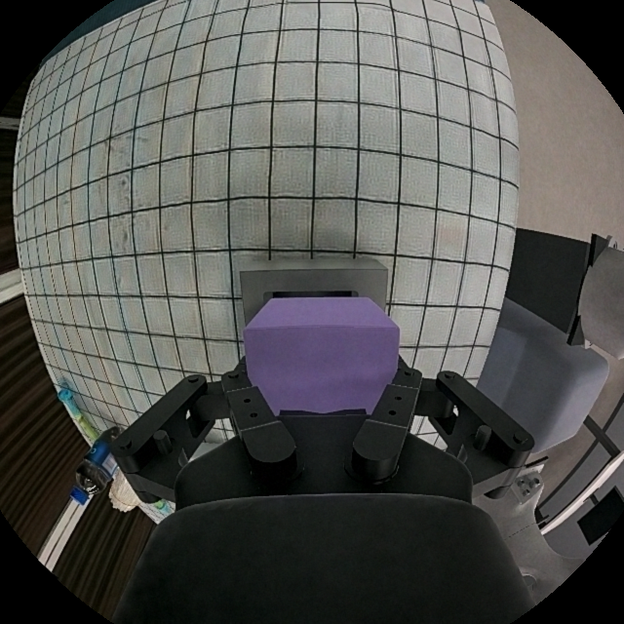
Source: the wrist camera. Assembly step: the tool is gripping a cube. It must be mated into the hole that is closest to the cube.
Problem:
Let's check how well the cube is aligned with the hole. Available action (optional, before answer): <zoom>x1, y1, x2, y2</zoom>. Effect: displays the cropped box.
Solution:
<zoom>200, 190, 440, 430</zoom>
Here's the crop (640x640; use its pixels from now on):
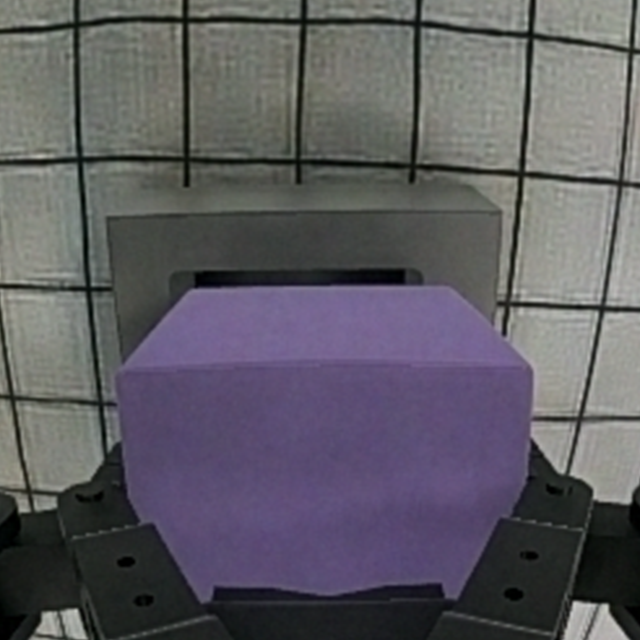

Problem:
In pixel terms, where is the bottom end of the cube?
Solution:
(323, 411)

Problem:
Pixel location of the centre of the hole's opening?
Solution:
(297, 384)

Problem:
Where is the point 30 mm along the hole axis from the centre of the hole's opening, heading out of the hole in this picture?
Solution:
(294, 436)

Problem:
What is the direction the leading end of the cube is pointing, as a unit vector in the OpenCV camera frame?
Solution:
[0.02, -0.24, 0.97]

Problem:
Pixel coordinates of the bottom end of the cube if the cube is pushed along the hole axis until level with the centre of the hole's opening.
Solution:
(322, 381)

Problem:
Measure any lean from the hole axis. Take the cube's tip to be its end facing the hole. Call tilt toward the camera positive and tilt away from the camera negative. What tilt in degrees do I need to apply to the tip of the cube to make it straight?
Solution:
+7°

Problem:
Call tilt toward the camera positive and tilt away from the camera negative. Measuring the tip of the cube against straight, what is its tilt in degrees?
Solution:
-7°

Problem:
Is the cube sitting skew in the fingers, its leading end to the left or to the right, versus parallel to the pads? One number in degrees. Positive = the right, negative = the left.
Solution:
0

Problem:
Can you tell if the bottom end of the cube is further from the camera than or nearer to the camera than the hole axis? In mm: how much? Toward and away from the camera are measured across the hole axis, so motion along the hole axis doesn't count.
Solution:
1.0 mm nearer
